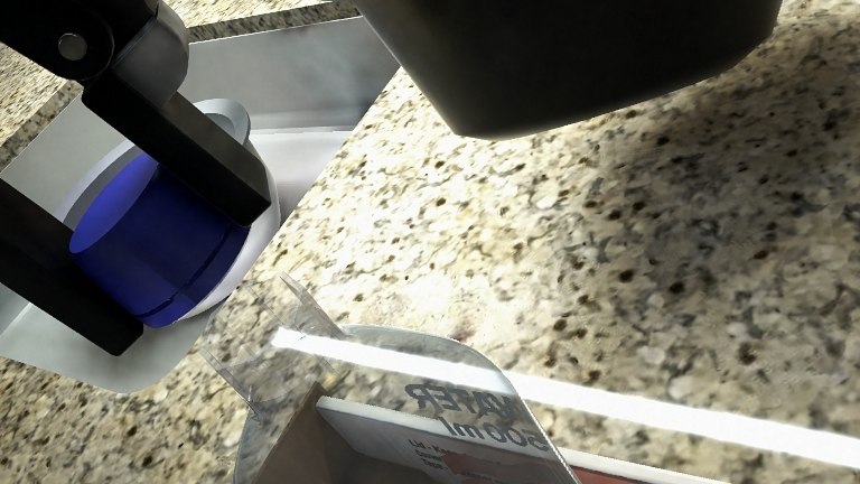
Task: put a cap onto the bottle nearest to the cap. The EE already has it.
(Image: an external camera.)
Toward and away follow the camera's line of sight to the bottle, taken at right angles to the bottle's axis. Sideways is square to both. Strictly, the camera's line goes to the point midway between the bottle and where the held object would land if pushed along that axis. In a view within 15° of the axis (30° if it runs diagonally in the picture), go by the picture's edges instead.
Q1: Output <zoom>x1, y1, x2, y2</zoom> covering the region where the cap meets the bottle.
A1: <zoom>40, 110, 380, 450</zoom>
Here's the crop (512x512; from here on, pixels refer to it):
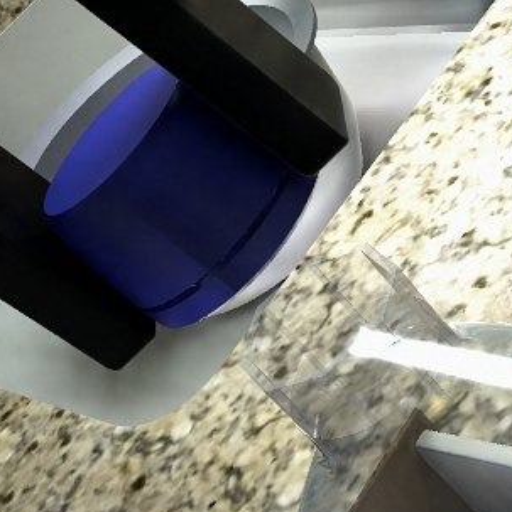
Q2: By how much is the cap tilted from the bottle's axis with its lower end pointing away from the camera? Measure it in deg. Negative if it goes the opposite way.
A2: -8
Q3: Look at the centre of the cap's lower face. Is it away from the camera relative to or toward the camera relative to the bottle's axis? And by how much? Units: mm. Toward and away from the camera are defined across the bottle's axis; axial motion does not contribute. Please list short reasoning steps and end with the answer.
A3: Lower end at (242, 232), bottle at (316, 313)
Gap along the axis ≈ 14.2 mm
Pushed straight on, it lands at (304, 298)
Its miss has a component of 19.6 px away from the camera
Scale that way ≈ 3.86 px/mm
Offset = 19.6 / 3.86 = 5.1 mm
Final answer: Away, 5.1 mm
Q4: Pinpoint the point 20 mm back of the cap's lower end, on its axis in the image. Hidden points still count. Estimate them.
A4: (122, 141)
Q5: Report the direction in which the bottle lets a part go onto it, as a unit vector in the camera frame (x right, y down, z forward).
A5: [0.45, 0.67, 0.59]
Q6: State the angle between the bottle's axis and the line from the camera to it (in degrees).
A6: 57°
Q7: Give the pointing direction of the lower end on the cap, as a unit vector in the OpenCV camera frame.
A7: [0.63, 0.59, 0.51]
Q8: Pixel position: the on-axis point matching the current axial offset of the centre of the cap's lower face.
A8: (254, 246)
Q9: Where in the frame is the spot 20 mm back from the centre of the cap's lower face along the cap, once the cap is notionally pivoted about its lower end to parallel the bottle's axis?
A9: (145, 128)
